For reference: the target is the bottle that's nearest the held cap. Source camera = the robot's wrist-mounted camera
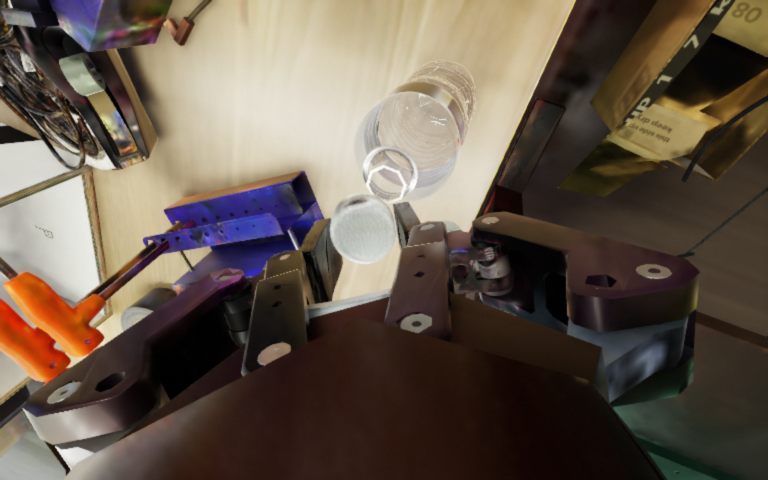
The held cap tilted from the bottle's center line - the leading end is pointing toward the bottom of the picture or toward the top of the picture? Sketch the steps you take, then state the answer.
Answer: Leading end at (363, 223)
10 mm back along its center line: (362, 231)
If it were straight, that would be at (355, 236)
The difference has a component of 4.6 px toward the top of the picture
At about 2.2 px/mm, that's 4.6 / 2.2 = 2.1 mm
Its tail end leans asin(2.1 / 10) = 12° that way, so its leading end points toward the bottom of the picture
Answer: Down
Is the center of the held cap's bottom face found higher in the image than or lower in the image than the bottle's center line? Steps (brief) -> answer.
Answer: Leading end at (363, 223), bottle at (385, 185)
Gap along the axis ≈ 44.1 mm
Pushed straight on, it lands at (389, 182)
Its miss has a component of 3.0 px toward the top of the picture
Scale that way ≈ 1.82 px/mm
Offset = 3.0 / 1.82 = 1.6 mm
Answer: Higher
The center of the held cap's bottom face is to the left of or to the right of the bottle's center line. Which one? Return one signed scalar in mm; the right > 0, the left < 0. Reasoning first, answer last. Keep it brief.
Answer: Leading end at (363, 223), bottle at (385, 185)
Gap along the axis ≈ 44.1 mm
Pushed straight on, it lands at (389, 182)
Its miss has a component of 3.8 px to the right
Scale that way ≈ 1.92 px/mm
Offset = 3.8 / 1.92 = 2.0 mm
Answer: 2.0
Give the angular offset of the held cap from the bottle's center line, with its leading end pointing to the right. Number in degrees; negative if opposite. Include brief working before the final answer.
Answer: Leading end at (363, 223)
10 mm back along its center line: (362, 231)
If it were straight, that would be at (355, 236)
The difference has a component of 6.7 px to the right
At about 2.46 px/mm, that's 6.7 / 2.46 = 2.7 mm
Its tail end leans asin(2.7 / 10) = 16° that way, so its leading end points to the left
Answer: -16
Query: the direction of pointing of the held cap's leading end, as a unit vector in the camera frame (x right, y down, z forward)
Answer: [-0.02, -0.33, 0.94]
